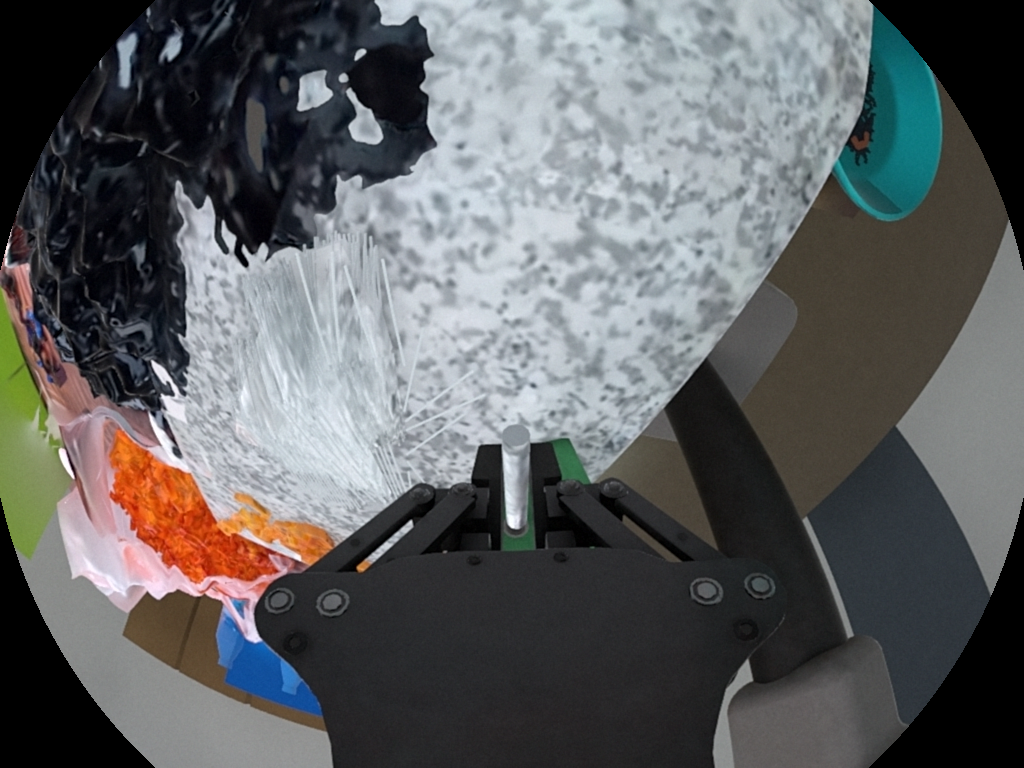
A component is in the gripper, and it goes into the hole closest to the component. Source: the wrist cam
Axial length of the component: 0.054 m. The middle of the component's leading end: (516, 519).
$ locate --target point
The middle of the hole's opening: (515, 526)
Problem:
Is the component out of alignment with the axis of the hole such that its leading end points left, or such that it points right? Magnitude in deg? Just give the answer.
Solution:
0°
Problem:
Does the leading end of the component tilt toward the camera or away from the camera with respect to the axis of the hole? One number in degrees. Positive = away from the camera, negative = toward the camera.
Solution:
+5
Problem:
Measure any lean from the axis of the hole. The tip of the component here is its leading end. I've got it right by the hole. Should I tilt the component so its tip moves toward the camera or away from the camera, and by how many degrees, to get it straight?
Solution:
Tip toward the camera, 5°
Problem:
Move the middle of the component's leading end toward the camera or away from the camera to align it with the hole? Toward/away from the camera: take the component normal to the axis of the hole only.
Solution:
Away
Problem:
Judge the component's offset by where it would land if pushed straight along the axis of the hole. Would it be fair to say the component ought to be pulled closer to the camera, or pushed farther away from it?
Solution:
pushed
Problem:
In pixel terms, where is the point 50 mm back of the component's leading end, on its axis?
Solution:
(516, 444)
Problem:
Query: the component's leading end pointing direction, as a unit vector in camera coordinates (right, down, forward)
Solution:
[0.01, 0.73, 0.68]
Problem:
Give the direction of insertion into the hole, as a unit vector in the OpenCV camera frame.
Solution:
[0.02, 0.78, 0.62]
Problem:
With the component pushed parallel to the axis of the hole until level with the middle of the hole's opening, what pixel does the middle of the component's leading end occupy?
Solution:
(516, 530)
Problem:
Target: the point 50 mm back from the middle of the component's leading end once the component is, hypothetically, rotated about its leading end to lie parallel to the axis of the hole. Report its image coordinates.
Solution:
(515, 434)
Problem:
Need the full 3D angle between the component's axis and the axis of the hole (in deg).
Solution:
5°
